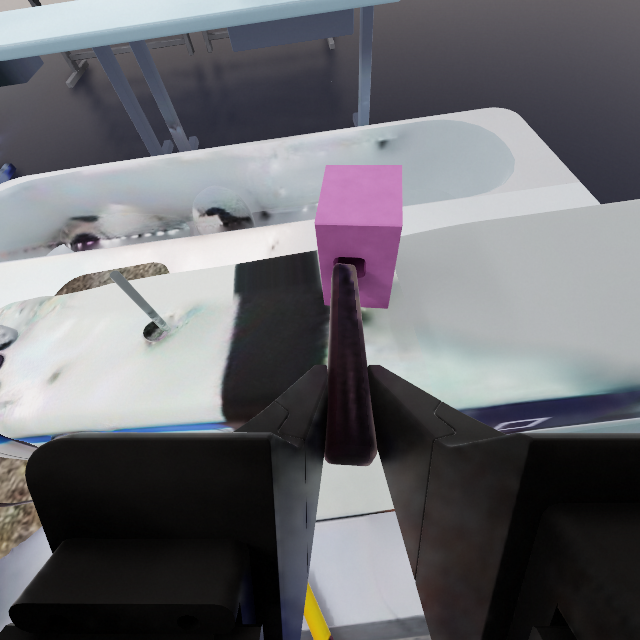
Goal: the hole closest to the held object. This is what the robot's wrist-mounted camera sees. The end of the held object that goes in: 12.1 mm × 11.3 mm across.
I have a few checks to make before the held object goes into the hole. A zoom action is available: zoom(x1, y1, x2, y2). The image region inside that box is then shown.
zoom(270, 210, 400, 340)
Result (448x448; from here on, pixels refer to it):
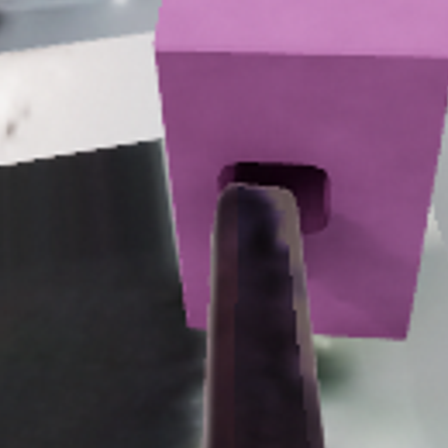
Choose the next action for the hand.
Swing the held object's back end 6 degrees to the left and 11 degrees away from the viewer, pivoting on its leading end. Roll it 9 degrees anticlockwise, as seen from its back end. Move the held object 2.7 mm to the right. Then slide it straight in.
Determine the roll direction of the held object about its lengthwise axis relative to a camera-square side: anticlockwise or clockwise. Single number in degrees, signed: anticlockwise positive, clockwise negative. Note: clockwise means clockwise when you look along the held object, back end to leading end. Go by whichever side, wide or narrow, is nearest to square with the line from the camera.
-10
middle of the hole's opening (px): (274, 199)
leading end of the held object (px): (253, 211)
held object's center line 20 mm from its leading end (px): (256, 311)
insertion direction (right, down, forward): [0.13, -0.84, 0.52]
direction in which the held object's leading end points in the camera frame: [0.03, -0.73, 0.68]
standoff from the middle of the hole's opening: 2.1 mm
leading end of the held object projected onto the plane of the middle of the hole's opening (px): (254, 199)
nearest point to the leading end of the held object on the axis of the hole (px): (273, 211)
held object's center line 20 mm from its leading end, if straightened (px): (239, 330)
